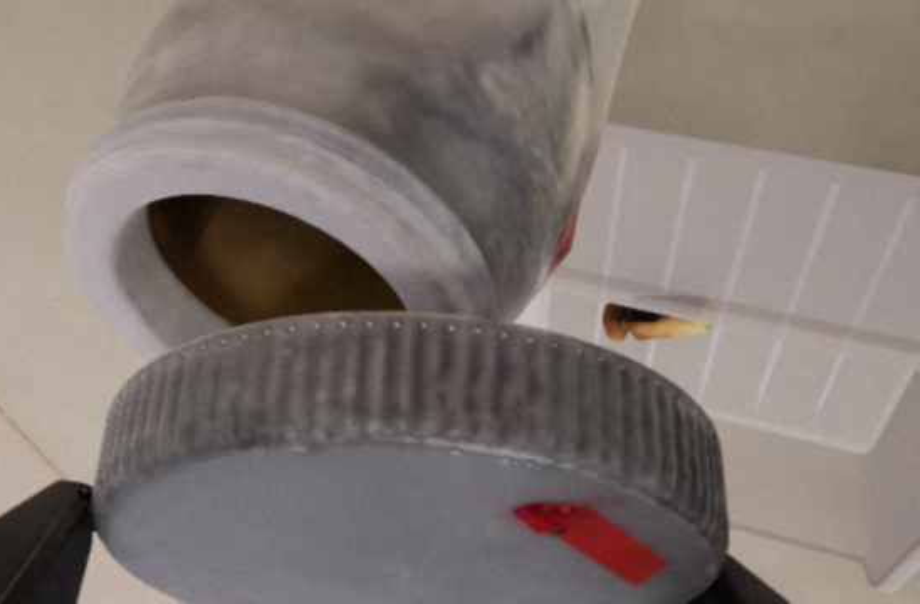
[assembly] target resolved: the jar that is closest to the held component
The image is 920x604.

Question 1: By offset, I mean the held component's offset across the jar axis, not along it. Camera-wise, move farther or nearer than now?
Farther

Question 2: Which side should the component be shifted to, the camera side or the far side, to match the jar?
The far side, 9.1 mm.

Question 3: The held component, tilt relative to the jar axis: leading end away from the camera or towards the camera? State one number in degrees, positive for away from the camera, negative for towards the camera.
-2

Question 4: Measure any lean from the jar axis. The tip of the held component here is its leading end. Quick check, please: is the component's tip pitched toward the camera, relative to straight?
Yes

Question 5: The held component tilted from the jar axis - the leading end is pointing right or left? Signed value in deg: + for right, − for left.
-18

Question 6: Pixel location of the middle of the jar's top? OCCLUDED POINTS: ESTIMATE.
(258, 320)

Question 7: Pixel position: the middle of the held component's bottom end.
(409, 463)

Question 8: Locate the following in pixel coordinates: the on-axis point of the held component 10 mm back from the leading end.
(403, 579)

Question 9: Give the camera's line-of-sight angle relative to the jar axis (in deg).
58°

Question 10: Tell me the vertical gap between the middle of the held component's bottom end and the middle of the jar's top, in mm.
12.2 mm

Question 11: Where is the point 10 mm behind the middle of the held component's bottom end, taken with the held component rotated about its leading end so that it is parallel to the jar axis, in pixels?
(368, 567)

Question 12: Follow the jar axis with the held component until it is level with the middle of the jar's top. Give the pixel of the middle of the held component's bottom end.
(452, 354)
